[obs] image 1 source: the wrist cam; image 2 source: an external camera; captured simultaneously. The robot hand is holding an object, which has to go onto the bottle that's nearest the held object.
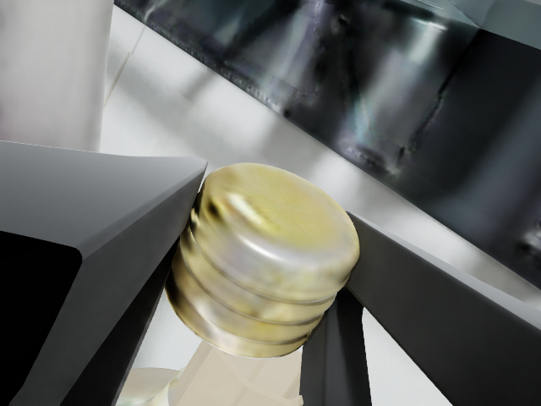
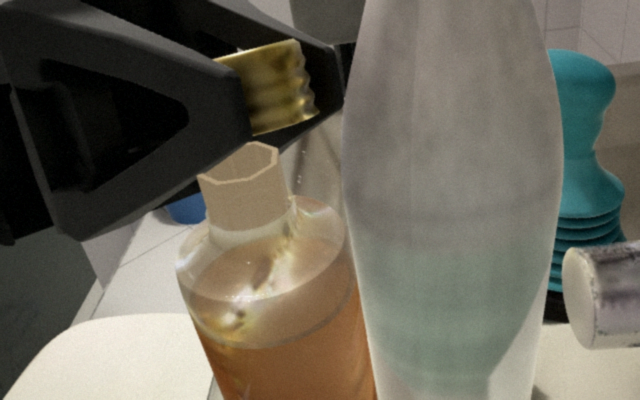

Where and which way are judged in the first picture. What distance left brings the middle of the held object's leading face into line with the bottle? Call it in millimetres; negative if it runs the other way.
-9.1
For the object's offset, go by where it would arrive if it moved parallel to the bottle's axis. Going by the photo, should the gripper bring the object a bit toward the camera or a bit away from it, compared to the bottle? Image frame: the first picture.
A bit toward the camera, 0.6 mm.
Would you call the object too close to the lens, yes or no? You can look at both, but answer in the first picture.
No
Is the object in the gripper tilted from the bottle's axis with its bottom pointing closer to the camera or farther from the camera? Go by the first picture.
farther
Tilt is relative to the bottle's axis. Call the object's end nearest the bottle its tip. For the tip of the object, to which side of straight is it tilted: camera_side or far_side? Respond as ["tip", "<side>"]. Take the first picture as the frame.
["tip", "far_side"]
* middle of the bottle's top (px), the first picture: (266, 356)
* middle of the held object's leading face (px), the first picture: (242, 291)
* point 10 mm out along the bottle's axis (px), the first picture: (297, 309)
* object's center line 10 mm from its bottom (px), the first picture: (264, 247)
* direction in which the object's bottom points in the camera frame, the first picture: [-0.38, 0.78, 0.50]
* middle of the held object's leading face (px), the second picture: (266, 125)
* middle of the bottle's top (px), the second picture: (238, 161)
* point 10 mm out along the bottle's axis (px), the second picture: (228, 125)
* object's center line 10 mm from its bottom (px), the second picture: (255, 84)
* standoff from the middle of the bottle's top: 6.9 mm
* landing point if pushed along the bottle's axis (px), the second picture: (272, 150)
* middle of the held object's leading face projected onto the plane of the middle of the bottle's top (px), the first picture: (221, 323)
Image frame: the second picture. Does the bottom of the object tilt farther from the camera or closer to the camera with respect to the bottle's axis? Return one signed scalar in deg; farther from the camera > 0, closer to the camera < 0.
-18
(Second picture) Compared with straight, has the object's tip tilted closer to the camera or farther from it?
Closer to the camera.
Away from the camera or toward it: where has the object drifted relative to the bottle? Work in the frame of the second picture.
Away from it
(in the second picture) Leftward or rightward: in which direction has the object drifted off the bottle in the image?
Rightward
